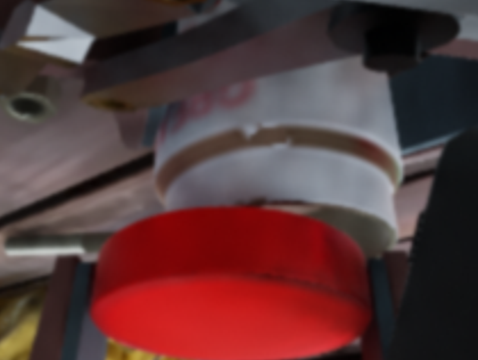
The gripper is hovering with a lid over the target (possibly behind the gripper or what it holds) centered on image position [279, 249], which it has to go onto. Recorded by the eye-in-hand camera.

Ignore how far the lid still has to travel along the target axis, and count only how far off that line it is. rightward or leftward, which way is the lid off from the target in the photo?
leftward
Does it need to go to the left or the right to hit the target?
right
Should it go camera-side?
No.
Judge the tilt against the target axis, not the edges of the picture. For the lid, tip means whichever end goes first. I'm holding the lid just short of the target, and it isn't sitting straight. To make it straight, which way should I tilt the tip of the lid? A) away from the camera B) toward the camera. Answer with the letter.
B
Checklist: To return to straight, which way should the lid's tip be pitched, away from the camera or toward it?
The tip should be pitched 6° toward the camera.
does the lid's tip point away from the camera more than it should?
yes
